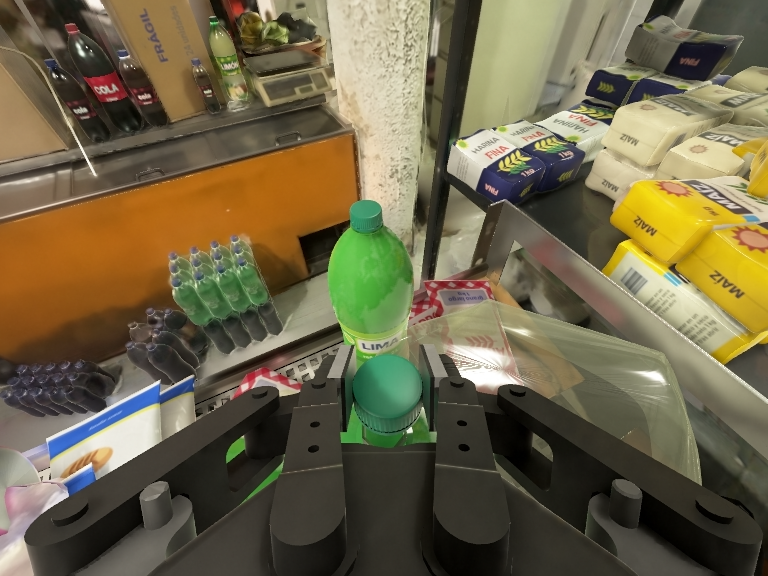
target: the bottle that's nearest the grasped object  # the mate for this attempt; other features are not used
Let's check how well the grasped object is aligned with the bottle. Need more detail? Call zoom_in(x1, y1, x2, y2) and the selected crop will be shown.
zoom_in(310, 340, 460, 490)
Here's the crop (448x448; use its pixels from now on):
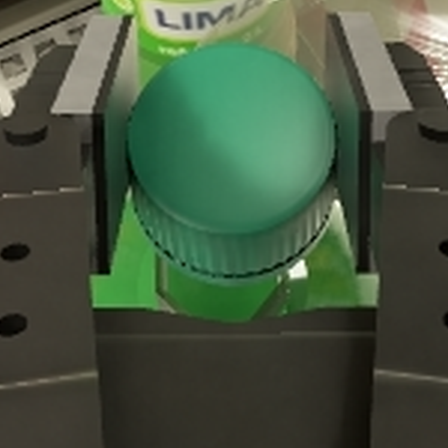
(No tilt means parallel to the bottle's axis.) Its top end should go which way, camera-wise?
Toward the camera.
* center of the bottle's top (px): (220, 257)
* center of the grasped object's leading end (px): (233, 181)
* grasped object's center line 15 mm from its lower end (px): (231, 133)
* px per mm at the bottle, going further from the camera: 5.7
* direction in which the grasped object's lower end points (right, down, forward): [0.02, 0.71, 0.71]
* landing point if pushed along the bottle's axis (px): (235, 256)
